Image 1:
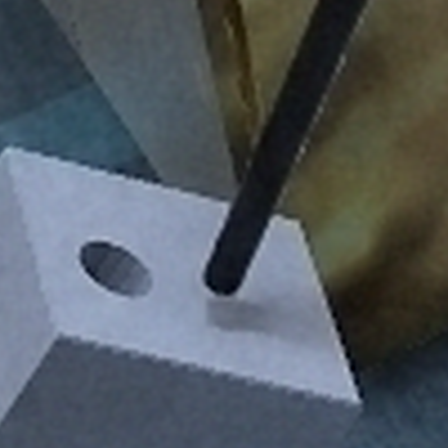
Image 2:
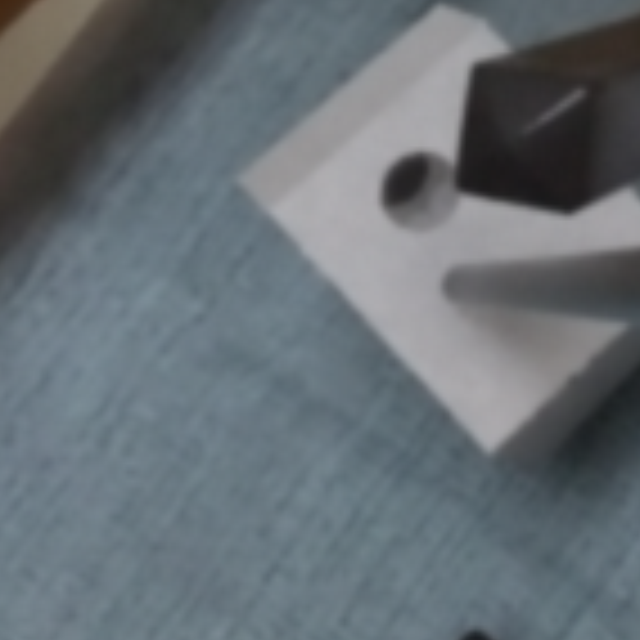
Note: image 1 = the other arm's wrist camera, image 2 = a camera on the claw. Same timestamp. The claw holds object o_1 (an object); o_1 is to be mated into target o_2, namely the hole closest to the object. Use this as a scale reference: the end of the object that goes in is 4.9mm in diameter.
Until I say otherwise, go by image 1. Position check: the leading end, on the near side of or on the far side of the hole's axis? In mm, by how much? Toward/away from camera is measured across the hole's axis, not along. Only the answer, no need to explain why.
Far side, 2 mm
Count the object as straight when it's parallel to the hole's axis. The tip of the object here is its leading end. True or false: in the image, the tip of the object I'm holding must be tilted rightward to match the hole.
False
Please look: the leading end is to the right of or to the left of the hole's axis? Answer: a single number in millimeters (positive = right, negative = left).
11
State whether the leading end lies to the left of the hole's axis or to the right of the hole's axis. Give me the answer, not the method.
Right
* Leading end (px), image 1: [219, 286]
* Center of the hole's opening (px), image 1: [115, 269]
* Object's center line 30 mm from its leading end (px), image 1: [312, 70]
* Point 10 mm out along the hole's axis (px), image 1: [158, 204]
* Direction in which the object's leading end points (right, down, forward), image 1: [-0.42, 0.84, 0.35]
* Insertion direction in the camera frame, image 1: [-0.56, 0.76, 0.34]
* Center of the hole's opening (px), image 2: [421, 191]
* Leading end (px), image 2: [460, 284]
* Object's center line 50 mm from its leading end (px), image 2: [549, 285]
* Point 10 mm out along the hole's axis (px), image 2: [437, 203]
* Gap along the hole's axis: 4 mm
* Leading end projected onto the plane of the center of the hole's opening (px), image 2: [453, 279]
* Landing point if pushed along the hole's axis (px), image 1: [202, 310]
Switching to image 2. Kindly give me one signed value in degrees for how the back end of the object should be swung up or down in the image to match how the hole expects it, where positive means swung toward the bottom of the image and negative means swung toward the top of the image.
+9°
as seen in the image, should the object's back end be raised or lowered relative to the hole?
it should be lowered.
